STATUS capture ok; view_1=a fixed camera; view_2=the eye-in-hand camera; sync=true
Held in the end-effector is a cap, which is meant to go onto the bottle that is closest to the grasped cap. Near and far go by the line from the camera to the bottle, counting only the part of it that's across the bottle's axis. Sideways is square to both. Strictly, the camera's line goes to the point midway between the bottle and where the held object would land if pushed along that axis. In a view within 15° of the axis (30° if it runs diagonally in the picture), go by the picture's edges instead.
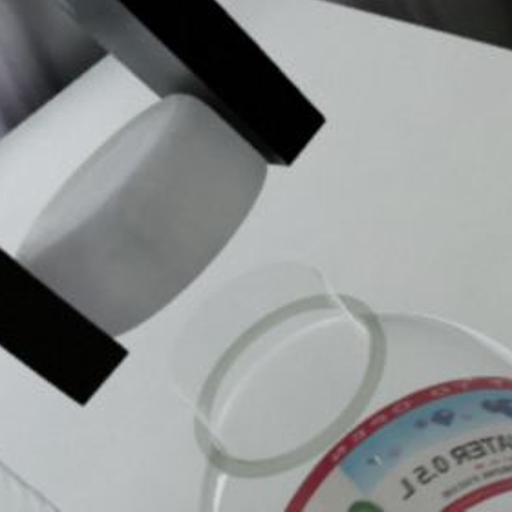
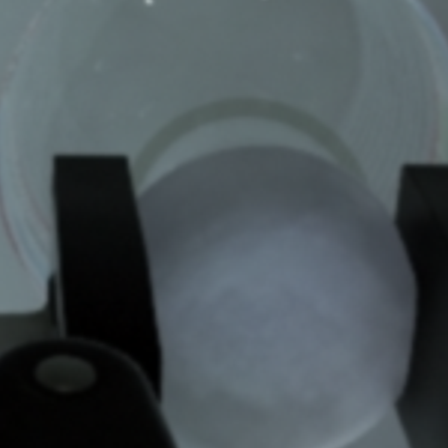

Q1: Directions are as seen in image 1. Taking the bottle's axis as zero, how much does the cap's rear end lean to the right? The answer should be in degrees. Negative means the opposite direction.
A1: -8

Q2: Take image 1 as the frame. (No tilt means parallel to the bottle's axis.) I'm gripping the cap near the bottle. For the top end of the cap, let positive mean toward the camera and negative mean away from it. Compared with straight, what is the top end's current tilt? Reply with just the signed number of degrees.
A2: -15

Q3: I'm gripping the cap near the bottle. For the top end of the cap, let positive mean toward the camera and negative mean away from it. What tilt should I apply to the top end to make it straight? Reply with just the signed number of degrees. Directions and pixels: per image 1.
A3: 15

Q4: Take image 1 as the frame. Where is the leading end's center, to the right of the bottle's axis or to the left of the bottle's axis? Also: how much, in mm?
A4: Right, 1 mm
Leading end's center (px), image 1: (179,241)
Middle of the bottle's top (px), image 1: (247,330)
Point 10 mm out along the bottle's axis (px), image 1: (204,279)
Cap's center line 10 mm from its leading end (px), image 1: (113,184)
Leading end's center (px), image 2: (251,279)
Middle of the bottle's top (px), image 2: (249,245)
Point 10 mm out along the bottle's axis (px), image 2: (253,267)
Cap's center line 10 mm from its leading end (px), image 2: (266,334)
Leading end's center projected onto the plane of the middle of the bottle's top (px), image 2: (244,242)
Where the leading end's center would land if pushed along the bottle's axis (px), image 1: (252,328)
